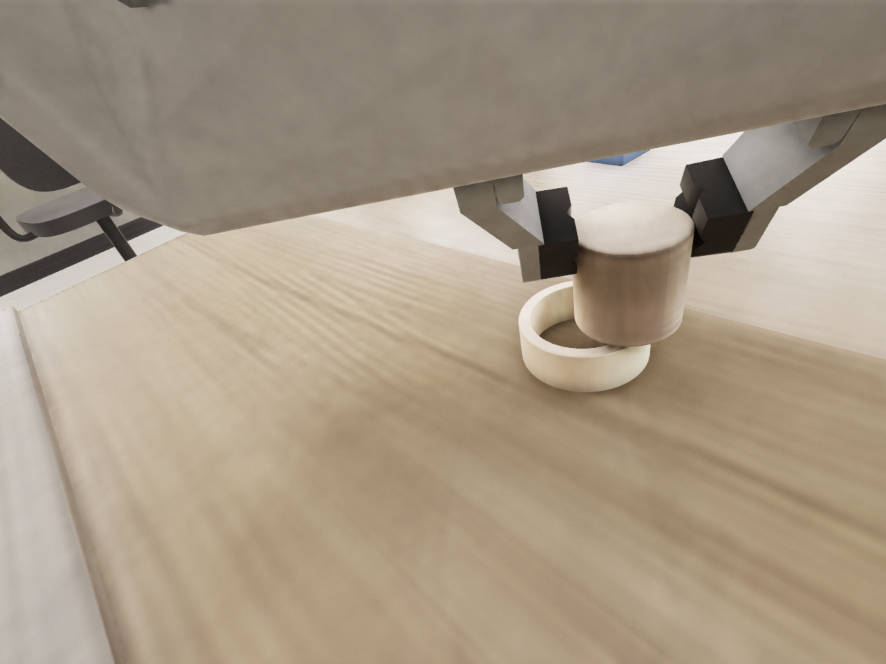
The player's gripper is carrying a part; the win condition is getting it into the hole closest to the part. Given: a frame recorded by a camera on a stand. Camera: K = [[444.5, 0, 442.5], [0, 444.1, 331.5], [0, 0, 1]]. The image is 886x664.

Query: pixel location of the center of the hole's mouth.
(582, 314)
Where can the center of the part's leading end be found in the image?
(626, 315)
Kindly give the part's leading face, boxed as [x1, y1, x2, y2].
[574, 287, 682, 348]
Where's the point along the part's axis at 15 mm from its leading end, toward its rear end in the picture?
(627, 272)
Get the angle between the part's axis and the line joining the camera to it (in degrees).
53
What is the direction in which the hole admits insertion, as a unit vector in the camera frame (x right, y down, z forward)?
[0.21, 0.78, 0.59]
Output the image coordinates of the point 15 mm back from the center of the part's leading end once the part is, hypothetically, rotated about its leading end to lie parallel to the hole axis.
(628, 271)
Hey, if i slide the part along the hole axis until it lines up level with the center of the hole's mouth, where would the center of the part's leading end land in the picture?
(625, 323)
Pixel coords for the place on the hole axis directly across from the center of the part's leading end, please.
(582, 306)
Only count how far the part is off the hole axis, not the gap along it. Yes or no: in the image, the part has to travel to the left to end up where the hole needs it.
Yes
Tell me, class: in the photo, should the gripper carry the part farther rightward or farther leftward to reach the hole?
It should carry it farther leftward.
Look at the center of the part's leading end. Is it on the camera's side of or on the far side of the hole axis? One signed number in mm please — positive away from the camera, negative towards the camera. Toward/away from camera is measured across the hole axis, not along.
-4.7
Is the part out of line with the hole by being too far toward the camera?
Yes
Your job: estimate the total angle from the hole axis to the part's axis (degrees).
1
